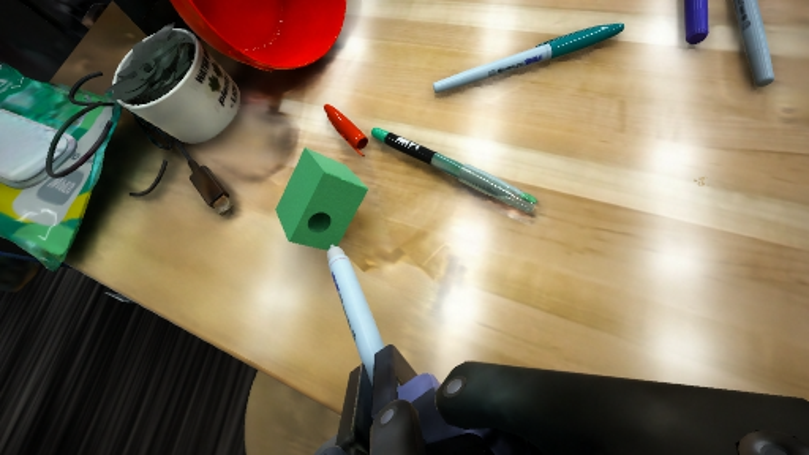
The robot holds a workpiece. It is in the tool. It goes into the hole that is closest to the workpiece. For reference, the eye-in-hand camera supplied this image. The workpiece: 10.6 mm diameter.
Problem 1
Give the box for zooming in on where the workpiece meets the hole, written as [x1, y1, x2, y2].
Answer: [250, 160, 410, 320]
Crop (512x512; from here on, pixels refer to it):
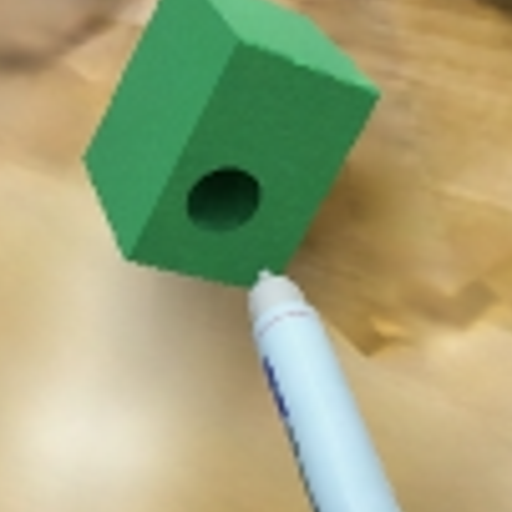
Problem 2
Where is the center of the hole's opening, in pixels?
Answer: [224, 200]
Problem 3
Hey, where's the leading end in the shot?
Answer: [263, 271]
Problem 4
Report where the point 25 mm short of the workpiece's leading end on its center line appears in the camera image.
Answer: [302, 371]
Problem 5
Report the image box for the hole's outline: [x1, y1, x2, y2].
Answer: [186, 167, 260, 232]
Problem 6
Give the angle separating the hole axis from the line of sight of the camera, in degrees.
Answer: 34
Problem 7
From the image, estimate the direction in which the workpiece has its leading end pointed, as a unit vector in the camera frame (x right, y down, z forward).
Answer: [-0.39, -0.57, 0.72]
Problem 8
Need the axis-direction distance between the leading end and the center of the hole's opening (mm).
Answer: 21.0
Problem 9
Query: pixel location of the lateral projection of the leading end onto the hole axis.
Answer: [260, 261]
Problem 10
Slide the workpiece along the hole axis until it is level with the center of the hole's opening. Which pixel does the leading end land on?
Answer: [227, 210]
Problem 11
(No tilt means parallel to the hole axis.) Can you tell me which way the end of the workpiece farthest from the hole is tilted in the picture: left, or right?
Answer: Left
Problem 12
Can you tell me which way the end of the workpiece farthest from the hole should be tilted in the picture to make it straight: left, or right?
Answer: Right
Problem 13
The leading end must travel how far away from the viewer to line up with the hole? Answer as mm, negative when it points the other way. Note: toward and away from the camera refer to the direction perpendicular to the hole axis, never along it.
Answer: -2.1
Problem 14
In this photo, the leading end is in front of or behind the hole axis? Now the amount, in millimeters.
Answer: 2.1 mm behind
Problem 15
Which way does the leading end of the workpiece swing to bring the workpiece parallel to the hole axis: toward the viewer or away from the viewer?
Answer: Away
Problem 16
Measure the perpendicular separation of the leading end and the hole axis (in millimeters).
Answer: 2.1
